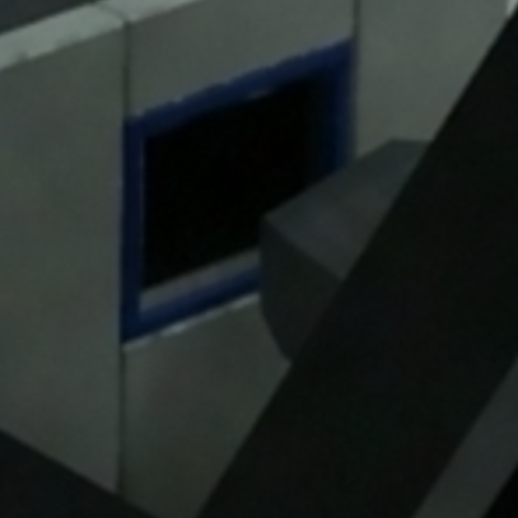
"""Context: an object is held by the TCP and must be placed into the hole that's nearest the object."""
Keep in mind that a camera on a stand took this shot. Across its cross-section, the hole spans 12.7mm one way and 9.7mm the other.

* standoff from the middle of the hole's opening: 4.0 mm
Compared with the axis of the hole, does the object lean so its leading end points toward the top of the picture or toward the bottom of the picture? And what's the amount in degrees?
up, 8°
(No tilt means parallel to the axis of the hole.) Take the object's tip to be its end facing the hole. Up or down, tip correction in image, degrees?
Down 8°
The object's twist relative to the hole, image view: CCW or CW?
CCW
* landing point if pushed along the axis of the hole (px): [275, 197]
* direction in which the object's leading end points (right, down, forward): [-0.65, -0.51, 0.57]
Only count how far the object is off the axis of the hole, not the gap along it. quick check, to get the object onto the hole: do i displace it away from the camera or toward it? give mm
toward the camera, 3.0 mm
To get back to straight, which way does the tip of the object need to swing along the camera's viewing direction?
Away from the camera
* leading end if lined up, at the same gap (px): [288, 216]
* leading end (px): [325, 222]
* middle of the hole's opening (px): [239, 191]
